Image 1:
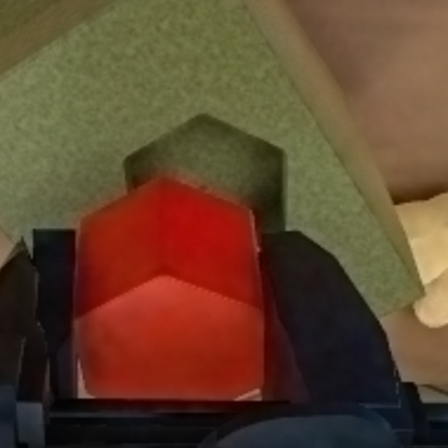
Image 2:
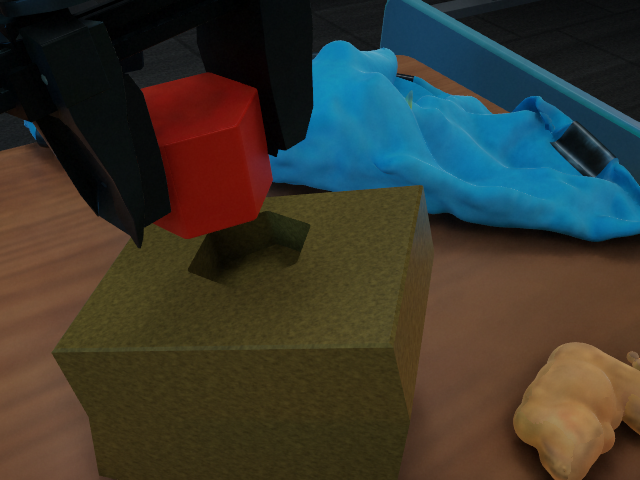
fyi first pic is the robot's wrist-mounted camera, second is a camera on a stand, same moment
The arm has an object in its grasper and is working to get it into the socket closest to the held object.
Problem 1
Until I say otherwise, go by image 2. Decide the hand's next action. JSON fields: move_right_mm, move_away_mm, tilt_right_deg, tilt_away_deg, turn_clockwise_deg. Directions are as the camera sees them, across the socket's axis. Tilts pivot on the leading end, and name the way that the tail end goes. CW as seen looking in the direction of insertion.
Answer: {"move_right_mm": 6.2, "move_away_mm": 3.8, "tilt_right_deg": -5, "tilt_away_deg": 6, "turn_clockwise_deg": 0}
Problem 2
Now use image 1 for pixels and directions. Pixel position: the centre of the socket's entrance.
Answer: (206, 195)
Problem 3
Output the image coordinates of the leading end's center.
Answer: (168, 252)
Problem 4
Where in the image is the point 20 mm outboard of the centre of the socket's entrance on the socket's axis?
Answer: (207, 249)
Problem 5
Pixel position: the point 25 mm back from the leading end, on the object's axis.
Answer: (169, 349)
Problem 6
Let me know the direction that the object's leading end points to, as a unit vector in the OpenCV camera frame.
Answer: [0.00, -0.68, 0.74]
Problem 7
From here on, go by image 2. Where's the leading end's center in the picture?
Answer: (207, 198)
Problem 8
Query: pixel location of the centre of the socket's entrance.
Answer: (249, 247)
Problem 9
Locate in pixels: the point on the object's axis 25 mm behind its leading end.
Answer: (186, 111)
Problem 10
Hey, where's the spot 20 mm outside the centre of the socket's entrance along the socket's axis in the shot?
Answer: (228, 185)
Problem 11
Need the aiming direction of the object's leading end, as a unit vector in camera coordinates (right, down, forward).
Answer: [0.10, 0.78, 0.62]
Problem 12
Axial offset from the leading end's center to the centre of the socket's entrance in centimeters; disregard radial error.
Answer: 2.06 cm
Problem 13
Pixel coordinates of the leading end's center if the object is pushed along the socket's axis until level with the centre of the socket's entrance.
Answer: (230, 261)
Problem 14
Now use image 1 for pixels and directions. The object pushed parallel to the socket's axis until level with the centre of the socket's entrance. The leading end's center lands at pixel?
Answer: (169, 196)
